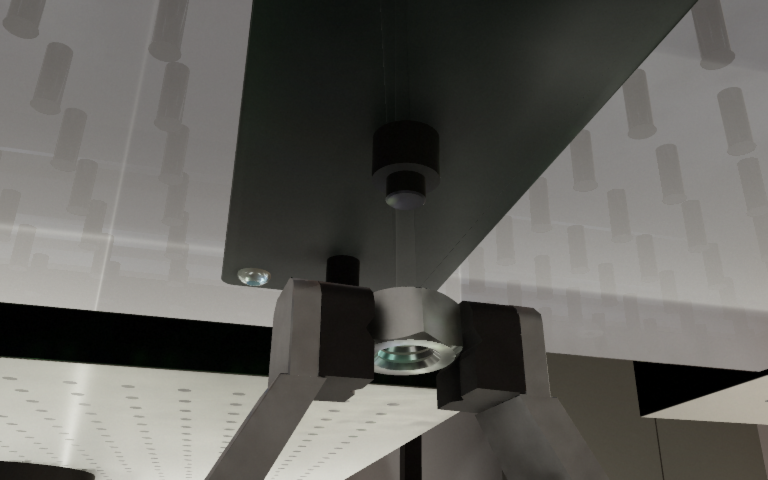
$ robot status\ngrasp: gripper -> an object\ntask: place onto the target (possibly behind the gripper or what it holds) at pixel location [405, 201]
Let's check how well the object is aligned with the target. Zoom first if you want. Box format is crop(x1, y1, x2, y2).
crop(300, 190, 530, 420)
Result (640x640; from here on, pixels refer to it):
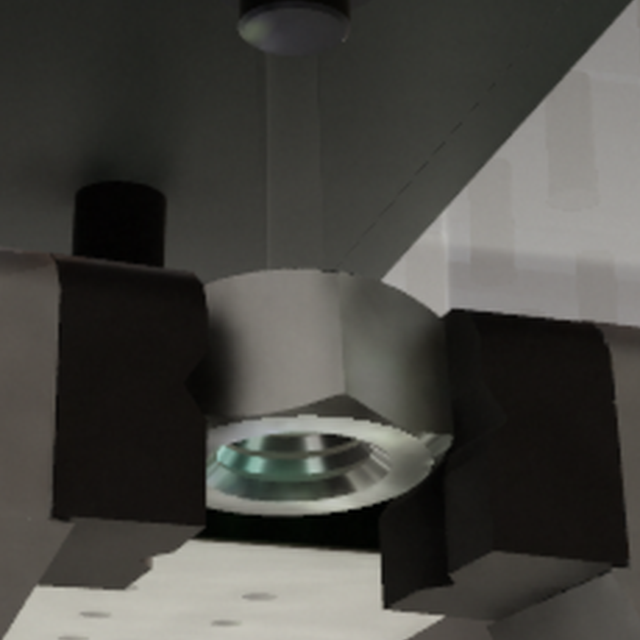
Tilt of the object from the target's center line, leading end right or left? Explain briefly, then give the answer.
Leading end at (288, 328)
10 mm back along its center line: (294, 465)
If it were straight, that would be at (287, 470)
The difference has a component of 7.0 px right
At about 15.05 px/mm, that's 7.0 / 15.05 = 0.5 mm
Its back end leans asin(0.5 / 10) = 3° that way, so its leading end points left
Answer: Left
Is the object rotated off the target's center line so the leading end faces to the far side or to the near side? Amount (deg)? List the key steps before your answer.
If it were straight, the object would be seen about 71° from end-on
It's seen about 65° from end-on
Its back end leans 71 - 65 = 6° to the near side, so its leading end points to the far side
Answer: 6 deg to the far side
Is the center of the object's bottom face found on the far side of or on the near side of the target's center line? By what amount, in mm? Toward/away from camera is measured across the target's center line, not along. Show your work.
Leading end at (288, 328), target at (294, 32)
Gap along the axis ≈ 23.4 mm
Pushed straight on, it lands at (291, 27)
Its miss has a component of 5.5 px to the near side
Scale that way ≈ 6.36 px/mm
Offset = 5.5 / 6.36 = 0.9 mm
Answer: 0.9 mm to the near side
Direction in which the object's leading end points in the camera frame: [-0.03, -0.86, 0.50]
